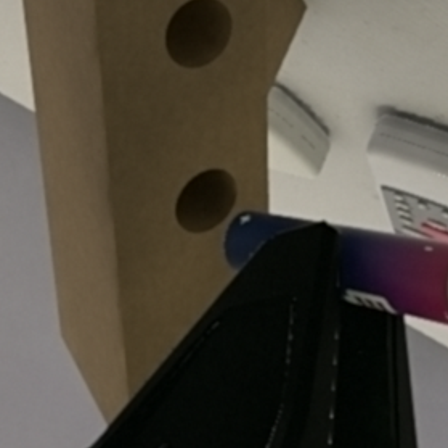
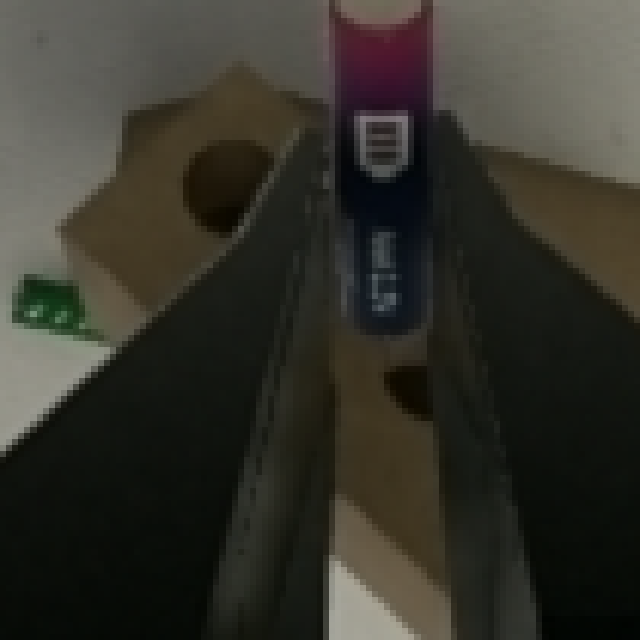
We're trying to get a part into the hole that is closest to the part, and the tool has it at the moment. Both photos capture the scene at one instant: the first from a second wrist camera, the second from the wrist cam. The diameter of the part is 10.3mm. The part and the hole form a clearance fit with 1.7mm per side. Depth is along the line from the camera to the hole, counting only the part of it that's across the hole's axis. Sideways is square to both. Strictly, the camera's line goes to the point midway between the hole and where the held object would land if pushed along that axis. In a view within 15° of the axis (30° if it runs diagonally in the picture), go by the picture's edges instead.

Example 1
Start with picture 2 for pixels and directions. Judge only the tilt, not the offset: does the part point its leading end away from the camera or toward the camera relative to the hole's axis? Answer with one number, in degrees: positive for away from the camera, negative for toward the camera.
-20.8
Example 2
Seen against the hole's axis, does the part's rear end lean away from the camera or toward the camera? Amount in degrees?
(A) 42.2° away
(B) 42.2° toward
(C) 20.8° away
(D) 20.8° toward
C
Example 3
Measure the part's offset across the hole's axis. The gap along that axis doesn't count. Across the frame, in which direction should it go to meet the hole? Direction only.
right
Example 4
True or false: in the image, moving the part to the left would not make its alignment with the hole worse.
False
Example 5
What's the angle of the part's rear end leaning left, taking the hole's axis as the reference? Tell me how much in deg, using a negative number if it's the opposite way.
13.5
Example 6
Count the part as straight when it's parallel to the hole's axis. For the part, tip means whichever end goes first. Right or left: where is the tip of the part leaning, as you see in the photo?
right
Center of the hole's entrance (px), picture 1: (206, 201)
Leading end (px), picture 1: (240, 240)
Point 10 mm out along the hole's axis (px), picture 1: (232, 228)
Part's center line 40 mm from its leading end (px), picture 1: (438, 280)
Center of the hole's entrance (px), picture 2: (435, 367)
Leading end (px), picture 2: (388, 313)
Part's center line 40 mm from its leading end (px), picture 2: (380, 37)
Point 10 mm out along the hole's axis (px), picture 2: (445, 346)
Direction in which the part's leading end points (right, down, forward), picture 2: [0.02, 0.79, 0.62]
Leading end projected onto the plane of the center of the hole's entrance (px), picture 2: (374, 360)
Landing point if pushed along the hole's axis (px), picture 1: (184, 179)
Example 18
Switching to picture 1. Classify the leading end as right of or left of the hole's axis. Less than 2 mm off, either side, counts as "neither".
neither
